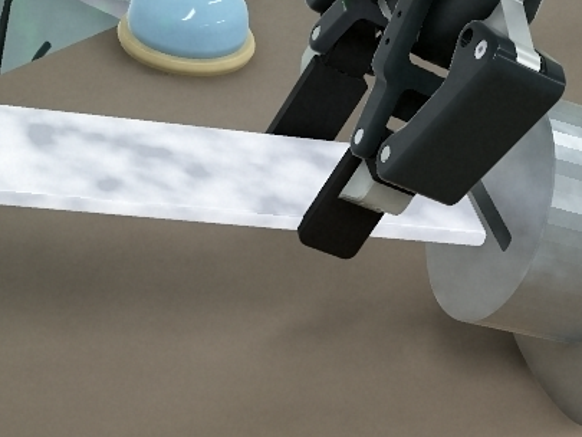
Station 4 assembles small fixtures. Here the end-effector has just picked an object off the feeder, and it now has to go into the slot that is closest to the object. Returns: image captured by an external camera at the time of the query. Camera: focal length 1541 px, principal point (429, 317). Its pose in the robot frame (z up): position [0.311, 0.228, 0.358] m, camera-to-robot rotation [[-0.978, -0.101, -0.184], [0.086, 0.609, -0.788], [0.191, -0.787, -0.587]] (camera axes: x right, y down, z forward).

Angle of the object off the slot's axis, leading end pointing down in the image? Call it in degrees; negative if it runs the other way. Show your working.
Leading end at (465, 198)
50 mm back along its center line: (331, 185)
If it were straight, that would be at (339, 166)
The difference has a component of 20.4 px down in the image
At about 2.95 px/mm, that's 20.4 / 2.95 = 6.9 mm
Its tail end leans asin(6.9 / 50) = 8° that way, so its leading end points up in the image
Answer: -8

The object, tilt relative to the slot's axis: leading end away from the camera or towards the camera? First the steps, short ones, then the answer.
Leading end at (465, 198)
50 mm back along its center line: (331, 185)
If it were straight, that would be at (339, 166)
The difference has a component of 5.2 px away from the camera
At about 1.18 px/mm, that's 5.2 / 1.18 = 4.4 mm
Its tail end leans asin(4.4 / 50) = 5° that way, so its leading end points towards the camera
Answer: towards

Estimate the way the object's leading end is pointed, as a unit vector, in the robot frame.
[-0.98, -0.18, -0.09]

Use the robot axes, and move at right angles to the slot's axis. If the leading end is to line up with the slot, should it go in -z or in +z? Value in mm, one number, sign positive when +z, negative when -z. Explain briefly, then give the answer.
Move down in the image ≈ -0.2 mm, along [0.13, 0.50, -0.85]
Move away from the camera ≈ 0.1 mm, along [0.29, -0.84, -0.45]
z: -0.2 × -0.85 + 0.1 × -0.45 = 0.1 mm
Answer: 0.1

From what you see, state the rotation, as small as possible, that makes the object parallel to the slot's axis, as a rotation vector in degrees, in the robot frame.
[2, -9, 1]

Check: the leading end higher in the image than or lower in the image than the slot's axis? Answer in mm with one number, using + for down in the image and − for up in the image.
0.2

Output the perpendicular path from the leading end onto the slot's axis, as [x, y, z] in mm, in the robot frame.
[0.0, -0.1, 0.1]

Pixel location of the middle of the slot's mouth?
(485, 203)

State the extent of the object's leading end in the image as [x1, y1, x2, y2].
[442, 152, 488, 248]

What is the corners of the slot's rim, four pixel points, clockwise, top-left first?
(467, 155), (512, 238), (503, 253), (459, 170)

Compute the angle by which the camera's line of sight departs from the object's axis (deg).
67

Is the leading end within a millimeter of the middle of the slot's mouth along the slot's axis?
no

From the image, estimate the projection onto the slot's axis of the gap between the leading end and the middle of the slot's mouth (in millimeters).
8.5

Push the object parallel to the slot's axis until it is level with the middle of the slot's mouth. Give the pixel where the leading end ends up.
(485, 203)

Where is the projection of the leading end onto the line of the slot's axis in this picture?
(465, 198)
